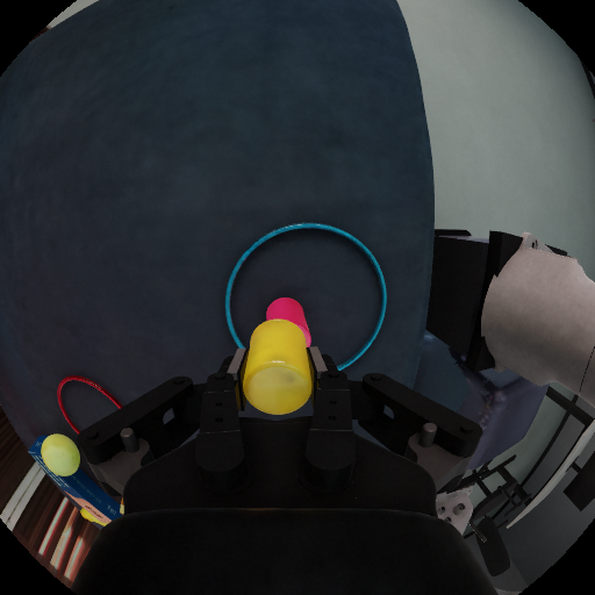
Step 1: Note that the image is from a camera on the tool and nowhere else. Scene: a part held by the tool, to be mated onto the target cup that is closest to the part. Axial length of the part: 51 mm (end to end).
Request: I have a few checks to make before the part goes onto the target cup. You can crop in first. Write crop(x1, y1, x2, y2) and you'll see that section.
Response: crop(200, 290, 330, 420)
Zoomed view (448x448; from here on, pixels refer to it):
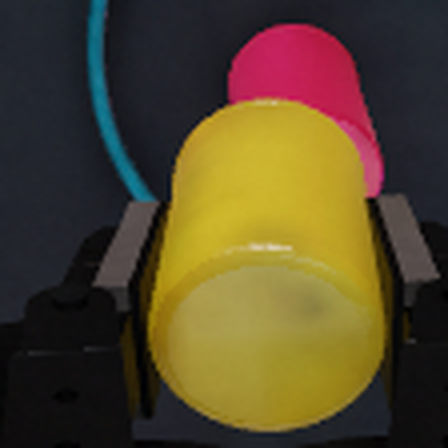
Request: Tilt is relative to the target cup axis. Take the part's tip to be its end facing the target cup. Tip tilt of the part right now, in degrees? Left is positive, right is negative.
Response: -3.4°
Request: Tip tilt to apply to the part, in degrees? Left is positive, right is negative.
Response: +3.4°
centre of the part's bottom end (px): [269, 188]
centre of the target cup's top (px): [313, 180]
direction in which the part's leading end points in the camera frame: [-0.06, -0.27, 0.96]
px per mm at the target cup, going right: 5.1
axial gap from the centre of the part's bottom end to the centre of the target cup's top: 2.6 mm
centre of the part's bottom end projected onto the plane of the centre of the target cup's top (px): [268, 182]
